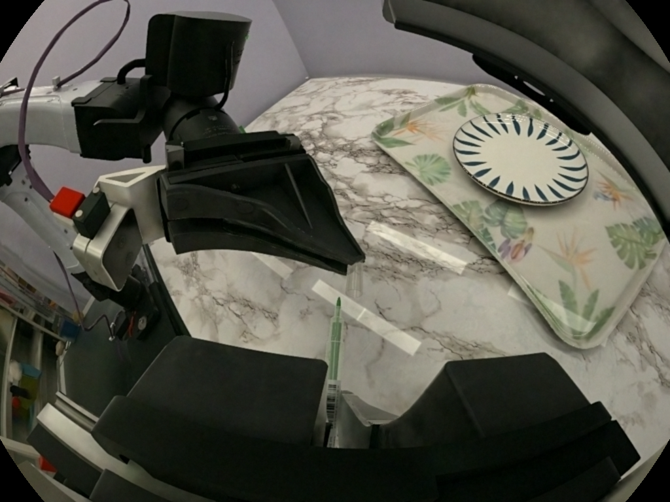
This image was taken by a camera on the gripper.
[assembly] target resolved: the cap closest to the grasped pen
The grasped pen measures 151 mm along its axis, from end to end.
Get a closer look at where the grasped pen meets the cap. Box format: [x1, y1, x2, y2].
[280, 260, 380, 360]
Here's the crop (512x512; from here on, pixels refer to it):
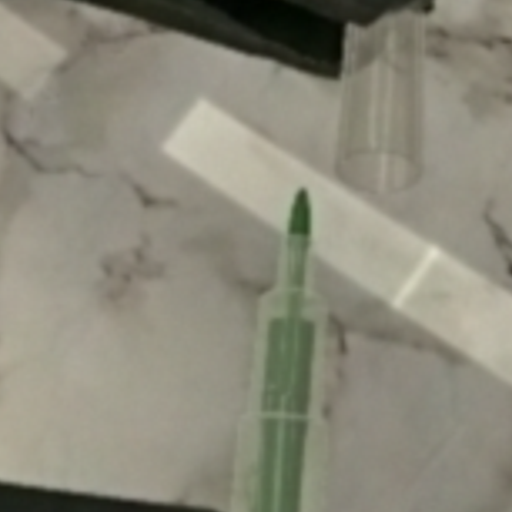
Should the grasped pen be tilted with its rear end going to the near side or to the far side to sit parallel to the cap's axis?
near side
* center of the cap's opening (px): (378, 171)
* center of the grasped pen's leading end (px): (302, 187)
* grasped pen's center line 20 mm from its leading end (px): (289, 357)
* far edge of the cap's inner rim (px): (376, 189)
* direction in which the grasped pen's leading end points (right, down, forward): [0.08, -0.88, 0.46]
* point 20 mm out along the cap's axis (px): (369, 330)
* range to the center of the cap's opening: 15.7 cm
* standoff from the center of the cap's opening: 3 mm
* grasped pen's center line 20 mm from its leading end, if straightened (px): (288, 347)
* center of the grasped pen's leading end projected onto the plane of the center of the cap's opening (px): (304, 168)
